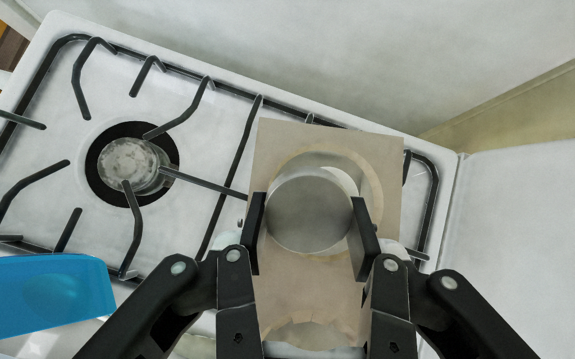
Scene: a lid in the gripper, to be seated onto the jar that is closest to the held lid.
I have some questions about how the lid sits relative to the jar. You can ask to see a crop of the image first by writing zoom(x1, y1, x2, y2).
zoom(210, 120, 420, 330)
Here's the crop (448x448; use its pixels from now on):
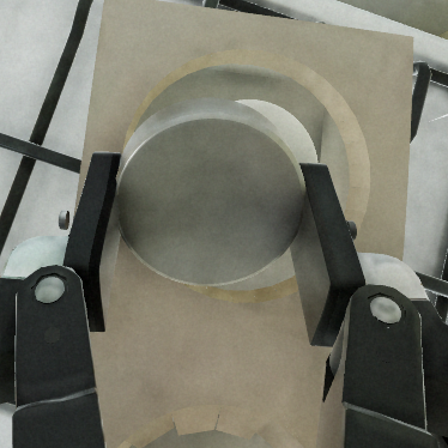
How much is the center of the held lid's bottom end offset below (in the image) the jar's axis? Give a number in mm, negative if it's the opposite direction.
5
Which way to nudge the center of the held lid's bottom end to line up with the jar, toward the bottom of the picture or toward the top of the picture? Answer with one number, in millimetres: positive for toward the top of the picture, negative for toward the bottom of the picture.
5
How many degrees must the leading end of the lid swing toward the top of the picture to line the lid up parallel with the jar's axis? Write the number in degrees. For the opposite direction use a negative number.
-26.9
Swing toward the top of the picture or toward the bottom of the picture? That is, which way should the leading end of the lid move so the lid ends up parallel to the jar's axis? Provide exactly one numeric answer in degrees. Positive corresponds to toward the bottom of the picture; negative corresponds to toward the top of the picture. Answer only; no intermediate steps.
26.9
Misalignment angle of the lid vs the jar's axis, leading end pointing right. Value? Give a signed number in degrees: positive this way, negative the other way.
6.3
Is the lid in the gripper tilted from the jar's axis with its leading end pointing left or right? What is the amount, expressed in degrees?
6.3 degrees right
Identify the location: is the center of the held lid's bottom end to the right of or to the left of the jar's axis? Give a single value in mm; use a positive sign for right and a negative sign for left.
-17
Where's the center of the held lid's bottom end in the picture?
(205, 181)
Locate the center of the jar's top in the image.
(253, 166)
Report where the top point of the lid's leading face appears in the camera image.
(207, 96)
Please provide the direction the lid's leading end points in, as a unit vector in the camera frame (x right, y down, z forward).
[0.01, -0.33, 0.95]
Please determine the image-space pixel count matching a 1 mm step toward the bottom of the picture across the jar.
3.5
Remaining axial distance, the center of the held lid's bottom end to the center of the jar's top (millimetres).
15 mm
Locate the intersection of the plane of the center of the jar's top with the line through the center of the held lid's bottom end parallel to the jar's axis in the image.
(196, 183)
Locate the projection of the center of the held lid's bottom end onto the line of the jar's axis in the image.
(268, 163)
